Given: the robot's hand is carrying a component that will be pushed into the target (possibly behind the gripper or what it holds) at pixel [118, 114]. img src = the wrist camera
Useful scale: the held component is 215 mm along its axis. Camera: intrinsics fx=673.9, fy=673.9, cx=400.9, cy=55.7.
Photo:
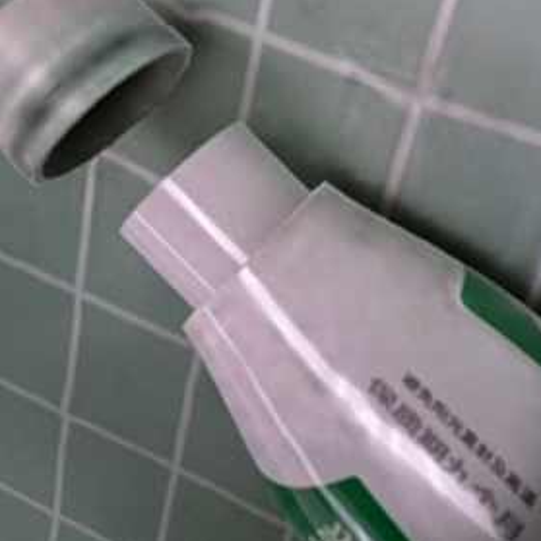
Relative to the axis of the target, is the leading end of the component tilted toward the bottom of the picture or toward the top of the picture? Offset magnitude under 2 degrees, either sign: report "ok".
ok
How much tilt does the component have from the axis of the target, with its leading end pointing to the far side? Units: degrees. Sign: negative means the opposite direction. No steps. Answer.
1
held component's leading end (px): (183, 175)
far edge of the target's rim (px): (131, 126)
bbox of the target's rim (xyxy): [42, 51, 185, 179]
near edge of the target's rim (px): (101, 98)
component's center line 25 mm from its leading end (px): (273, 267)
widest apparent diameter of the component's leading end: 163 px
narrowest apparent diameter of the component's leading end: 18 px
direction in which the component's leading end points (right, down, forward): [-0.71, -0.71, 0.02]
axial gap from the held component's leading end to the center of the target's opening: 17.0 mm
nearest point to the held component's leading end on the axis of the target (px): (181, 175)
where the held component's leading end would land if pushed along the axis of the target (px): (121, 115)
